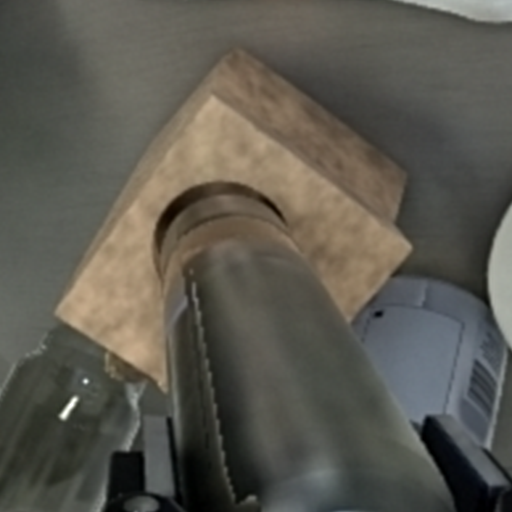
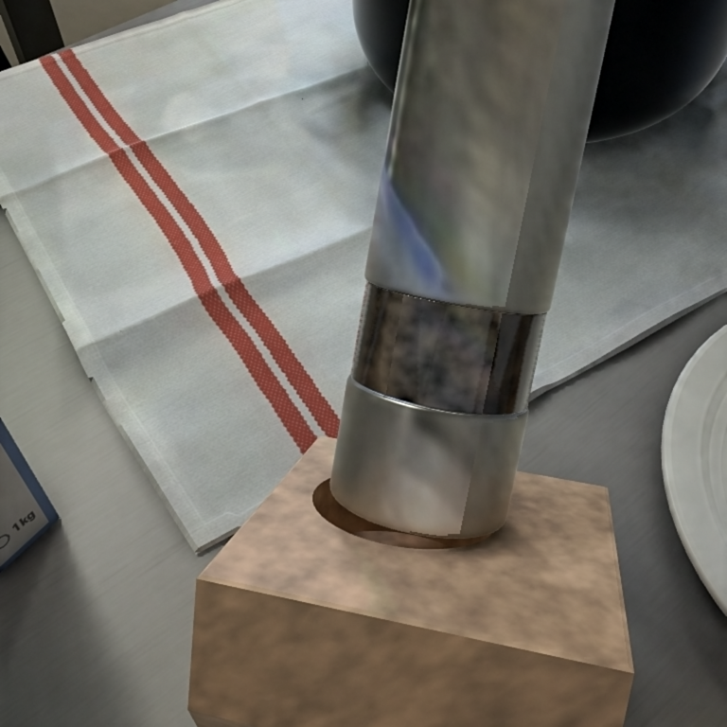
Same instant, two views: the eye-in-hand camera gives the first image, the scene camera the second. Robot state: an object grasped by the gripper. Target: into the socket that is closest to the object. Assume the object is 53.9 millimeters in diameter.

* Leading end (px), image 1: (227, 258)
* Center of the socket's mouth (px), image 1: (221, 249)
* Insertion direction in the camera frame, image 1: [0.08, -0.48, 0.87]
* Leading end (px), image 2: (417, 503)
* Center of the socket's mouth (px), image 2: (405, 505)
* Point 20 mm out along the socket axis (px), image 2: (413, 443)
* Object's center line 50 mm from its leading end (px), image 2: (447, 342)
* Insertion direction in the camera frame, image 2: [-0.11, 0.96, 0.25]
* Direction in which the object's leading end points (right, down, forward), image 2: [-0.16, 0.97, 0.19]
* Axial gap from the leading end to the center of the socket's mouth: 2.1 mm
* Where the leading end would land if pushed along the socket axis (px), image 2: (416, 509)
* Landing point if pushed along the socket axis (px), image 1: (226, 257)
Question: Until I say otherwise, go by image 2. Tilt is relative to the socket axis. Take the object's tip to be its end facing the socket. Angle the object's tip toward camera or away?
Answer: away
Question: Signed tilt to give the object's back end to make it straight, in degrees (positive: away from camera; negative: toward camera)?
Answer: -3.7°
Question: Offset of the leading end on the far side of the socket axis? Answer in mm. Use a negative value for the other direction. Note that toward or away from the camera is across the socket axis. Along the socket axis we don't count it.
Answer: -1.8
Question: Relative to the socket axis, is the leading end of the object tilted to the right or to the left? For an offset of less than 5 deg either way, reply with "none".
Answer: none
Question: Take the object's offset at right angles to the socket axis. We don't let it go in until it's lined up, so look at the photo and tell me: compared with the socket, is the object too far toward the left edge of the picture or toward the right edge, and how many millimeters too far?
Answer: Toward the right edge, 3.5 mm
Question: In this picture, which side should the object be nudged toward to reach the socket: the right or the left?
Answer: It should be nudged toward the left.
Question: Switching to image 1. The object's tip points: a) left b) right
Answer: a
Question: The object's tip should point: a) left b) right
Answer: b
